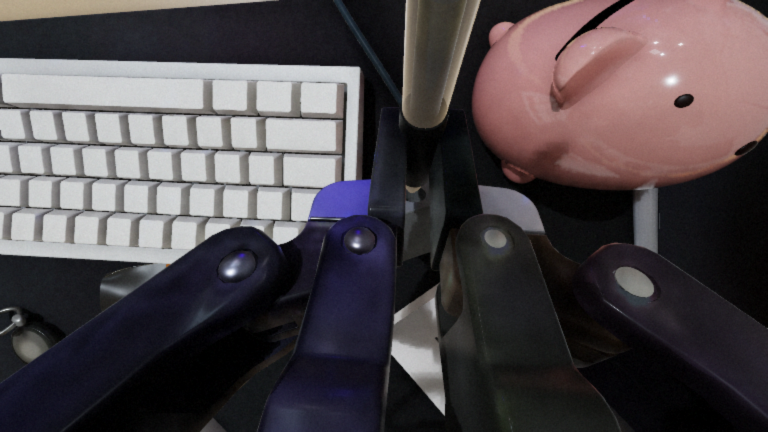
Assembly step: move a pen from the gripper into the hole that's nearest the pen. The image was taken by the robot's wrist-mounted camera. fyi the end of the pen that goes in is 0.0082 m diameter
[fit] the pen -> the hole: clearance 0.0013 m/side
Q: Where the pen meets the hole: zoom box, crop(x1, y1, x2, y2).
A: crop(340, 90, 470, 220)
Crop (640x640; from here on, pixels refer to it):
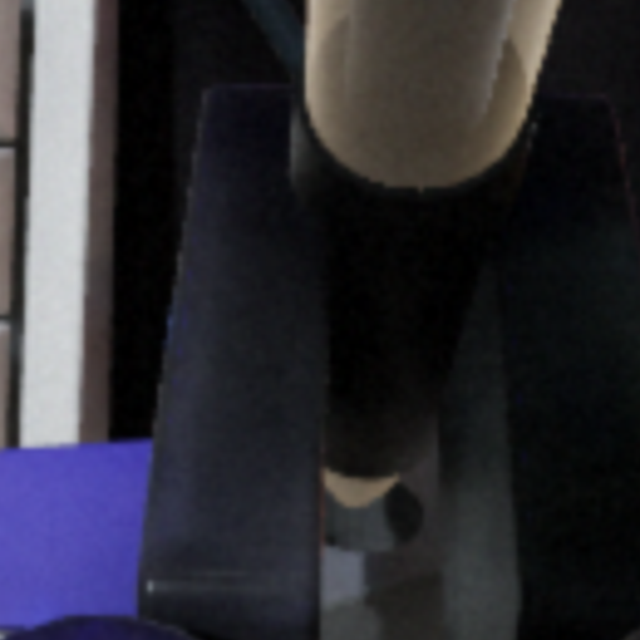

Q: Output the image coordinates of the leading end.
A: (354, 485)

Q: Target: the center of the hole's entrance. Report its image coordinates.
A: (360, 511)

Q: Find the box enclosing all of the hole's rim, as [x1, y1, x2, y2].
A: [297, 471, 423, 553]

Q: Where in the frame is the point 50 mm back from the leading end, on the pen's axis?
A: (406, 154)

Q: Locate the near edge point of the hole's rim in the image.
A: (356, 552)

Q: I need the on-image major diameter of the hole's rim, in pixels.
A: 127 px

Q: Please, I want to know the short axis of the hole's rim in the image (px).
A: 80 px

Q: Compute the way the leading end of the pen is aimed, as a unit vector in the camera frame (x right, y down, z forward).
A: [0.05, 0.22, 0.97]

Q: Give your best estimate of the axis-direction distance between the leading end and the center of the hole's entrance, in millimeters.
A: 5 mm

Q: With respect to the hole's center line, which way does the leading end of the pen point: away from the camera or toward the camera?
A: away

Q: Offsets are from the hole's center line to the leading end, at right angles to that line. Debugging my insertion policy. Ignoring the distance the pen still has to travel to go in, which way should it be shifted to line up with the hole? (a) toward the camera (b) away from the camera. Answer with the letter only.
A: b

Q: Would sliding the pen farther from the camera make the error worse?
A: No
